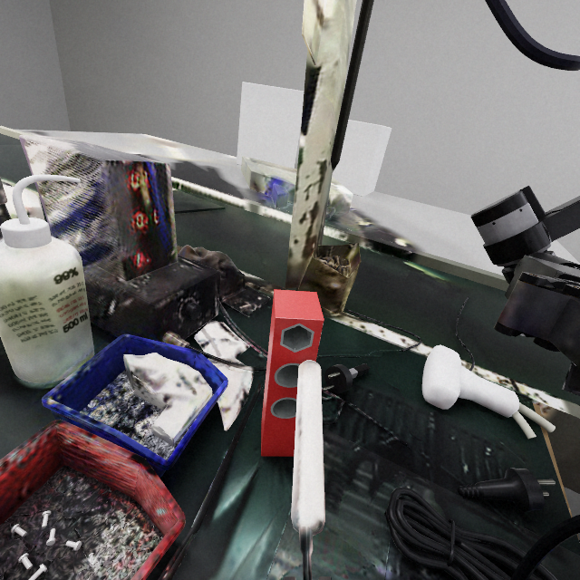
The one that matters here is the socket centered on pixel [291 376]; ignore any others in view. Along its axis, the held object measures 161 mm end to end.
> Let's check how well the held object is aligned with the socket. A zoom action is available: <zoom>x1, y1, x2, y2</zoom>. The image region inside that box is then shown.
<zoom>240, 320, 370, 450</zoom>
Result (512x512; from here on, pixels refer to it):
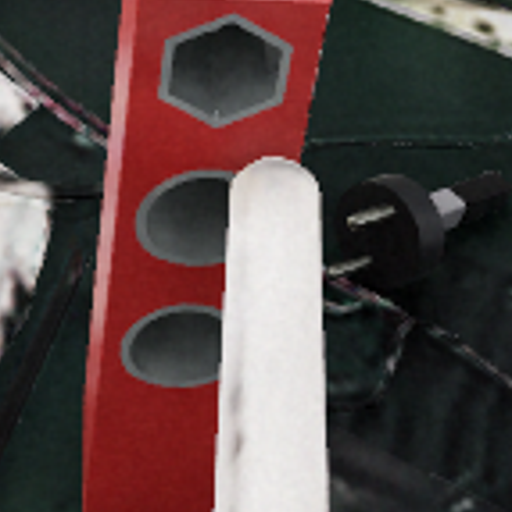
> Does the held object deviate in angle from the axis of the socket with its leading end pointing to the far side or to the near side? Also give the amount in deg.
Near side, 1°
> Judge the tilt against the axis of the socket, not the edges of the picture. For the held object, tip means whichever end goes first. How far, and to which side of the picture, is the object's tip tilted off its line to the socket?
7° to the right
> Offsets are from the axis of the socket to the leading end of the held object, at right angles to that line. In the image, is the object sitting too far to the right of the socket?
Yes
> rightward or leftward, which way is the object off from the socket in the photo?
rightward
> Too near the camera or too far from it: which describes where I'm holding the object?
Too near the camera.
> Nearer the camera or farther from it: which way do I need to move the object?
Farther from it.
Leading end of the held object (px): [274, 181]
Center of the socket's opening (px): [202, 220]
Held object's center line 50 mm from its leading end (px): [274, 409]
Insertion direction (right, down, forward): [-0.06, -0.50, 0.86]
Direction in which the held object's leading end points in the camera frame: [0.05, -0.52, 0.85]
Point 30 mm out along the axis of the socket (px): [214, 345]
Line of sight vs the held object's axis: 45°
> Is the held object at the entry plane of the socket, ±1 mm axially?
Yes
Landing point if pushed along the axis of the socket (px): [273, 179]
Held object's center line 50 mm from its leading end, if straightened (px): [311, 405]
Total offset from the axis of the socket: 17.1 mm
